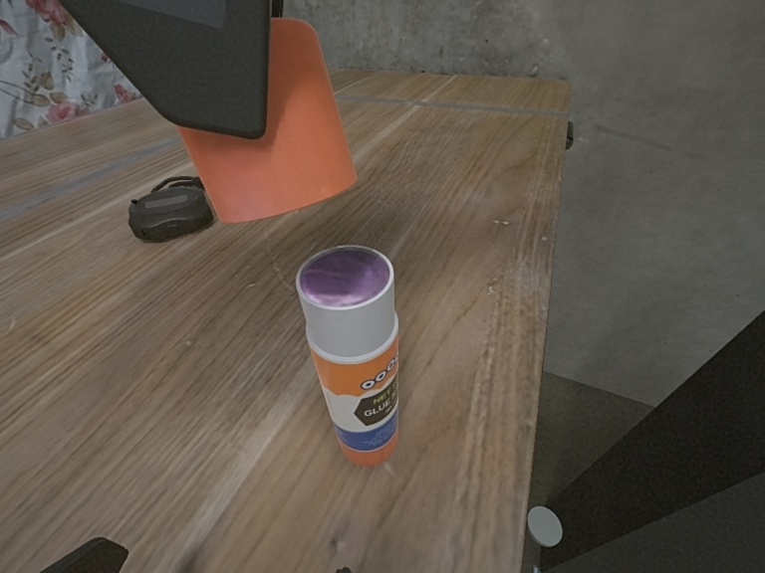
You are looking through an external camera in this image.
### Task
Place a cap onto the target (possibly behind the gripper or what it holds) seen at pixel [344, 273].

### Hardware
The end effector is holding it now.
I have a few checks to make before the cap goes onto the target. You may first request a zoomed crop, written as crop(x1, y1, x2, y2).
crop(140, 100, 440, 400)
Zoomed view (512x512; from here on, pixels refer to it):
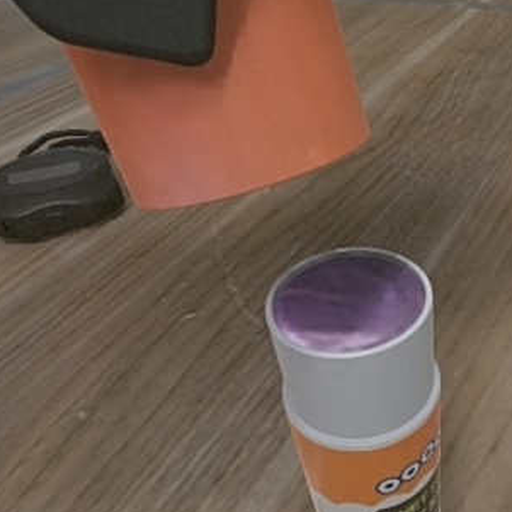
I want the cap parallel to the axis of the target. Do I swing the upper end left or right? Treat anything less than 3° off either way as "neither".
Right
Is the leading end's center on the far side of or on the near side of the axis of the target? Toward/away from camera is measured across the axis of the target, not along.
Near side
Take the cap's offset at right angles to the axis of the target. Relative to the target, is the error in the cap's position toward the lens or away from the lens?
Toward the lens
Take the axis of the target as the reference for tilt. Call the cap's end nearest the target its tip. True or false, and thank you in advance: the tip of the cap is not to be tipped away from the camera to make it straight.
False
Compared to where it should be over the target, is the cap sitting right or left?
left
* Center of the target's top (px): [349, 295]
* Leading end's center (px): [256, 164]
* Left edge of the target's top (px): [263, 311]
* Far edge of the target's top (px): [337, 247]
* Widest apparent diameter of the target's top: 169 px
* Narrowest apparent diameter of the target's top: 109 px
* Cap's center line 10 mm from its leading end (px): [222, 72]
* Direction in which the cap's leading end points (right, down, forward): [0.23, 0.85, 0.47]
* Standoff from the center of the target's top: 23 mm
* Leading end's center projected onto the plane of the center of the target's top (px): [292, 314]
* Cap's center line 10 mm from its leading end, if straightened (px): [234, 74]
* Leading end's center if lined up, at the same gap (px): [327, 147]
